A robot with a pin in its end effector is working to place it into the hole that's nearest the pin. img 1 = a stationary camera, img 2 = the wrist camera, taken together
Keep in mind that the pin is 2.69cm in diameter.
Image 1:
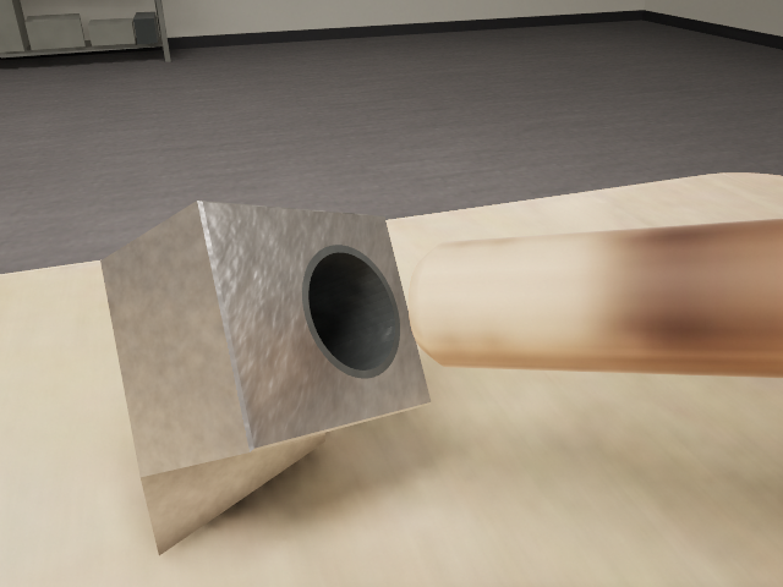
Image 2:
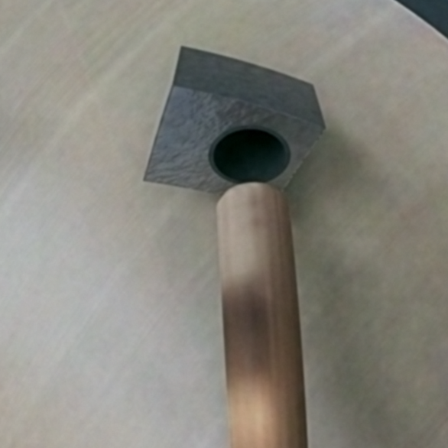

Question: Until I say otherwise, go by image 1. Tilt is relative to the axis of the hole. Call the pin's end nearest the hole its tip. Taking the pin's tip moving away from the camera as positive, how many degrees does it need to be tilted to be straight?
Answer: 6°

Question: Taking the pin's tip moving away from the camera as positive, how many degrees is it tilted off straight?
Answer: -6°

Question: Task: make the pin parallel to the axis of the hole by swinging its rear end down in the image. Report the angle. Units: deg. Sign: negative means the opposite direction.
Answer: -16

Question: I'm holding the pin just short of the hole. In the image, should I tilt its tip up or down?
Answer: Down

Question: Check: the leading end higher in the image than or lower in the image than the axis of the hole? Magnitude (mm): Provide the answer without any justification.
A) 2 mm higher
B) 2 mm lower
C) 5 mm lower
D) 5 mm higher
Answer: C

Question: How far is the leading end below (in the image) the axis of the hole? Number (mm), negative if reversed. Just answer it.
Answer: 5

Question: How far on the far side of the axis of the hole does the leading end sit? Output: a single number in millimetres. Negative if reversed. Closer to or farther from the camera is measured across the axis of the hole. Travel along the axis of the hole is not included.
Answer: 1

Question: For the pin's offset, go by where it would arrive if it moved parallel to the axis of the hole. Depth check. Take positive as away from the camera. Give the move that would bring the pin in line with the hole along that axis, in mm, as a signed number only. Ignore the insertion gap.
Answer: -1

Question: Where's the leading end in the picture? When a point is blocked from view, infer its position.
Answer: [433, 304]

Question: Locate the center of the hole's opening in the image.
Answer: [354, 310]

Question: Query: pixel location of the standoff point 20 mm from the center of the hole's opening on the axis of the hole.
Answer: [419, 286]

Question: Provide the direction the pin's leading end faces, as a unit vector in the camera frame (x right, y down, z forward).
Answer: [-0.86, 0.02, 0.51]

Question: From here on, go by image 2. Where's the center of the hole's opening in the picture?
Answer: [249, 156]

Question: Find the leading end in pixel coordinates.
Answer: [252, 197]

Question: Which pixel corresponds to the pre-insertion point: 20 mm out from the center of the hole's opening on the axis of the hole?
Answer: [251, 187]

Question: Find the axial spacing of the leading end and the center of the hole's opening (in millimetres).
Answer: 21

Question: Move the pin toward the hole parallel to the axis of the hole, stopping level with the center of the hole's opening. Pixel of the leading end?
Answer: [250, 165]

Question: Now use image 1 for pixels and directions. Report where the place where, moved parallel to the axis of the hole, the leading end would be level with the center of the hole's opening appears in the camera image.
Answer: [365, 328]
